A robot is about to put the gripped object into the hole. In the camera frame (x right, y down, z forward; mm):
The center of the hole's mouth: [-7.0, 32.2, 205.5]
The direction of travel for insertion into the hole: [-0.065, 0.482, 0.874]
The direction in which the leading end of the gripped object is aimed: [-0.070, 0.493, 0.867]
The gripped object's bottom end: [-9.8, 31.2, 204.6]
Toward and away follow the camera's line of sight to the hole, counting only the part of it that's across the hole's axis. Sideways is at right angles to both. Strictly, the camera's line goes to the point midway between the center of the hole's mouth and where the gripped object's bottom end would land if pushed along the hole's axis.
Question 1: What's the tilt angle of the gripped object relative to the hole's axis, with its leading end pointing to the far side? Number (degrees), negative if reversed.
-1
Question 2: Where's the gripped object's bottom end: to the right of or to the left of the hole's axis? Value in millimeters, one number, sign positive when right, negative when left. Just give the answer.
-3.0
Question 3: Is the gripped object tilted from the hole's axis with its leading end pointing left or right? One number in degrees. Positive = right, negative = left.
0
